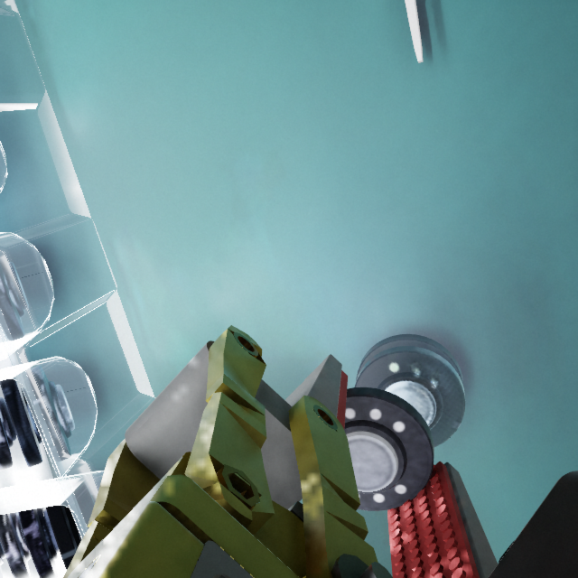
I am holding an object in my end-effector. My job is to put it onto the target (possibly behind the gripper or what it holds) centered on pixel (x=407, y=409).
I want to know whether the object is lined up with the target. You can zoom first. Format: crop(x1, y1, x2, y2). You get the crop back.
crop(260, 280, 500, 520)
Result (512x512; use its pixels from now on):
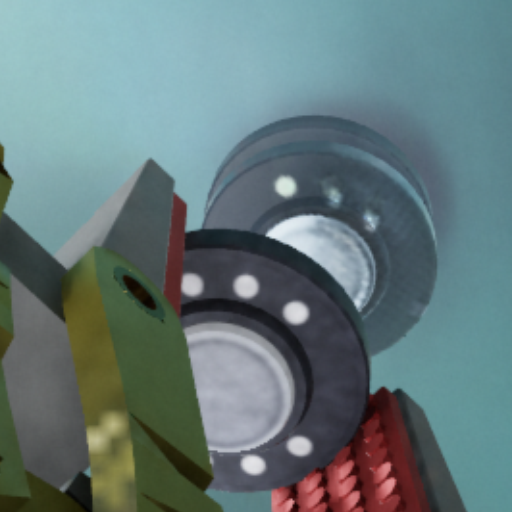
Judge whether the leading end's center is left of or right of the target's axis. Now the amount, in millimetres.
Left, 10 mm
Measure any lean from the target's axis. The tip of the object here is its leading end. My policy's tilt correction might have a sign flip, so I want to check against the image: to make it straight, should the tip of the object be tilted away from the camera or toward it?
The tip should be tilted away from the camera.
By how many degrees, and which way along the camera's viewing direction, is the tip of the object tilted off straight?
2° toward the camera
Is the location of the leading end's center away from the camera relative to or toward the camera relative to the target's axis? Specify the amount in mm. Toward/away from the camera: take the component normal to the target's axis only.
Toward, 2 mm
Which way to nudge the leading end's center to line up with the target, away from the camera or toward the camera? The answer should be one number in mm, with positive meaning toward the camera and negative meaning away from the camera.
-2
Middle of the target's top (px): [313, 275]
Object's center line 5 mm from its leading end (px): [225, 372]
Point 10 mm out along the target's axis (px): [310, 307]
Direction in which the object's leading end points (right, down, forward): [0.23, -0.31, 0.92]
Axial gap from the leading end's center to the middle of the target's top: 30 mm
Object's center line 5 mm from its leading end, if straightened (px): [225, 371]
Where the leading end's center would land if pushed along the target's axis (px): [251, 251]
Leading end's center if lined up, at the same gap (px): [301, 380]
